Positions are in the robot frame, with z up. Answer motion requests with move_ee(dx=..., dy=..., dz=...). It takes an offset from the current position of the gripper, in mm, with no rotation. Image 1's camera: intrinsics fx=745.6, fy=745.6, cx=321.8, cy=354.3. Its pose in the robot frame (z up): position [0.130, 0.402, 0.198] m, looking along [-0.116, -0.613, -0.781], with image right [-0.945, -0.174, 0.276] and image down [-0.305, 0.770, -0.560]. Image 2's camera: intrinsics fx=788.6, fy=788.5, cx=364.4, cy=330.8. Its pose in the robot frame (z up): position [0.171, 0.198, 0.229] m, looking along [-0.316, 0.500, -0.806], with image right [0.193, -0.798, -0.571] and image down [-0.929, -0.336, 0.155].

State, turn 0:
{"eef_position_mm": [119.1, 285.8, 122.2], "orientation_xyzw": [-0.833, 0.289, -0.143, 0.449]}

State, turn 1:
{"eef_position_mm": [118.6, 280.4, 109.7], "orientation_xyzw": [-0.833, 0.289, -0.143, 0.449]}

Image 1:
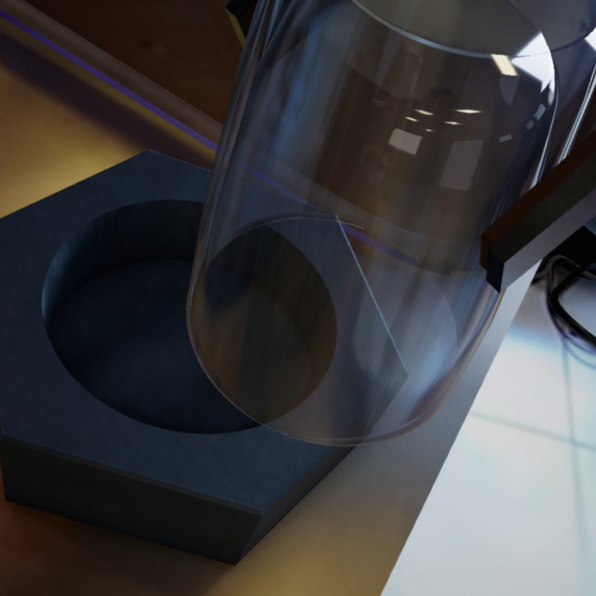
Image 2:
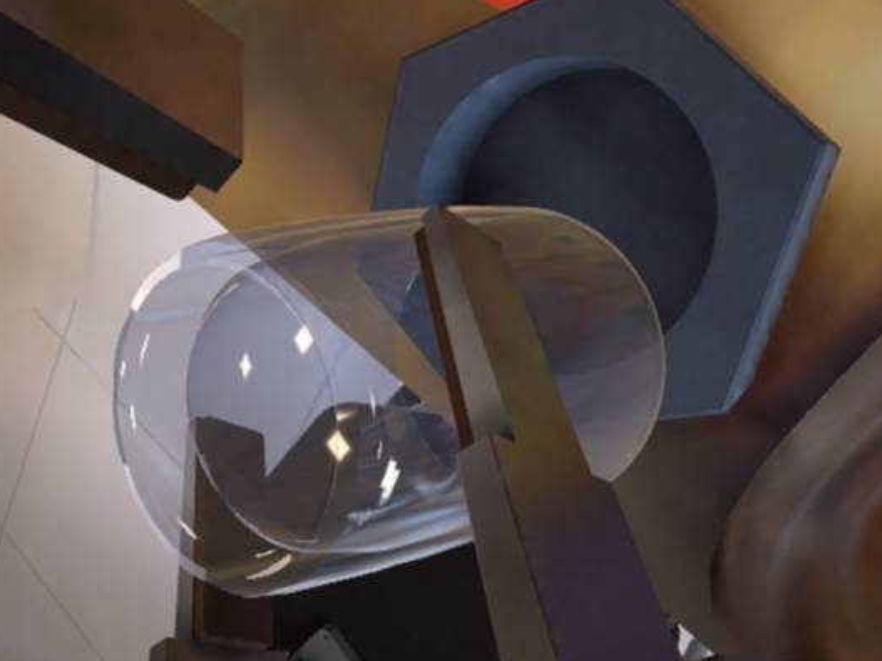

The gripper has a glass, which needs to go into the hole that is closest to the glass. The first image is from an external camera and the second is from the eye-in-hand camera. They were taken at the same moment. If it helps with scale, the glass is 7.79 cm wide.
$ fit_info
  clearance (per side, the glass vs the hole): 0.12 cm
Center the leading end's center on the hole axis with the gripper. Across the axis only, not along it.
move_ee(dx=35.7, dy=3.4, dz=0.0)
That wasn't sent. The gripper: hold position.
move_ee(dx=0.0, dy=0.0, dz=0.0)
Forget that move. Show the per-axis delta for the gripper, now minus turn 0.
[-0.5, -5.4, -12.5]
